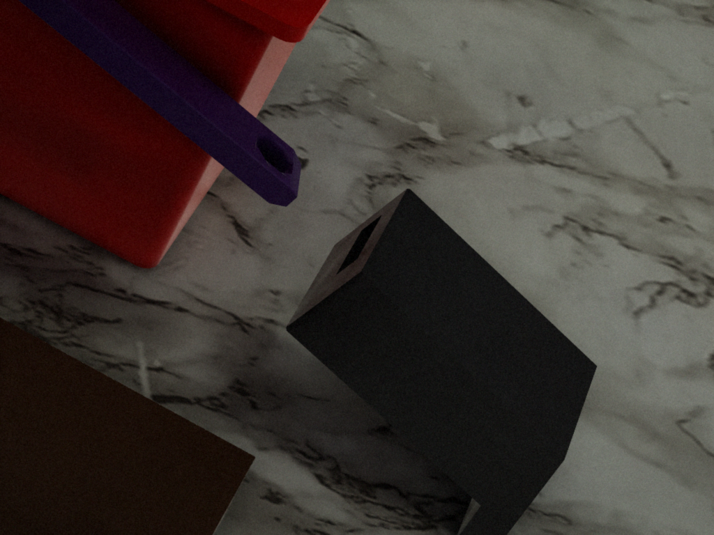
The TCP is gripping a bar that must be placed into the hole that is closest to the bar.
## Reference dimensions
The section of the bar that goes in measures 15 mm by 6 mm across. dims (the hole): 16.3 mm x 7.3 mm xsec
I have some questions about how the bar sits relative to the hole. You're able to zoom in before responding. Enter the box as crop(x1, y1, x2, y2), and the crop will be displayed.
crop(110, 0, 490, 380)
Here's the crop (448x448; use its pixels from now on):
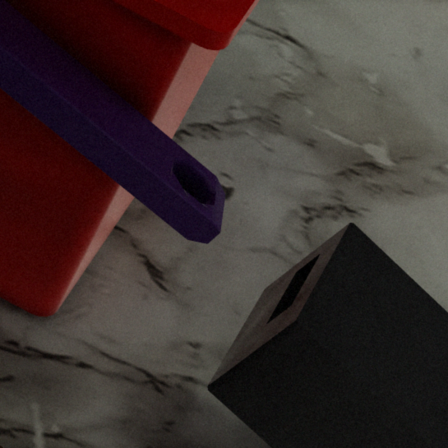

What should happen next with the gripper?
Swing the bar's rear end 3° up in the image and 9° away from the camera, pivoting on its leading end. Twist it 15° clockwise, as seen from its rear end. Shift the bar 4.4 mm away from the camera. Then guide it straight in.

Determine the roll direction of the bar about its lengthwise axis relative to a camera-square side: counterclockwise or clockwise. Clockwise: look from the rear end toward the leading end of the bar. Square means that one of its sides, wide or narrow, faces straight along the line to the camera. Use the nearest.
Clockwise

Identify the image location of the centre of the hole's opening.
[293, 288]

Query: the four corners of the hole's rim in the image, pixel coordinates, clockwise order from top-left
[296, 271], [321, 252], [291, 305], [265, 324]

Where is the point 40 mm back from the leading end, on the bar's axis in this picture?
[39, 74]

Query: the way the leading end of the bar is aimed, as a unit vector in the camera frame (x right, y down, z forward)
[0.72, 0.59, 0.36]

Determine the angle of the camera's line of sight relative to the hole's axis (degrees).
78°

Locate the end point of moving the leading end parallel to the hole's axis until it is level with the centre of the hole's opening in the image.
[296, 293]

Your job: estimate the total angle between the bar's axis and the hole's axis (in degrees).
10°
